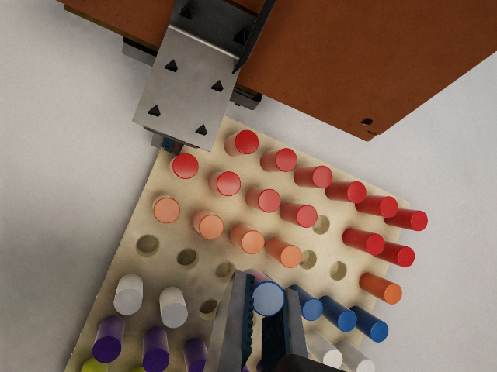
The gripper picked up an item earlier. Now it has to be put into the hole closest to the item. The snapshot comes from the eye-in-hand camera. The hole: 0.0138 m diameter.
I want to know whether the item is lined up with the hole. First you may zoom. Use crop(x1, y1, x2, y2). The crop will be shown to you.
crop(200, 210, 320, 330)
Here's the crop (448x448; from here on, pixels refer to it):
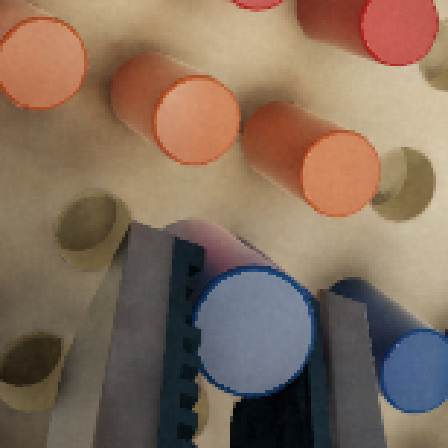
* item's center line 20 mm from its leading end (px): [218, 296]
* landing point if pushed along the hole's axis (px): [111, 189]
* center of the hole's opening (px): [94, 230]

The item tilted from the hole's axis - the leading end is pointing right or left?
right

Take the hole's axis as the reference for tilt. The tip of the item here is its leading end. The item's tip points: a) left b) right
b

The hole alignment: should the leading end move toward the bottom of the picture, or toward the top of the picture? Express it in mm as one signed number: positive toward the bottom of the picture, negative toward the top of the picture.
7.2
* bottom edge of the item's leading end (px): [192, 321]

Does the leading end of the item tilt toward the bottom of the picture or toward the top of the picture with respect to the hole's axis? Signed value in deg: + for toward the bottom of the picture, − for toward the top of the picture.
7

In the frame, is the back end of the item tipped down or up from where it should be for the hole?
up
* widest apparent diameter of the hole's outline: 82 px
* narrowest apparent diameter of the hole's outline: 75 px
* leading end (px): [191, 269]
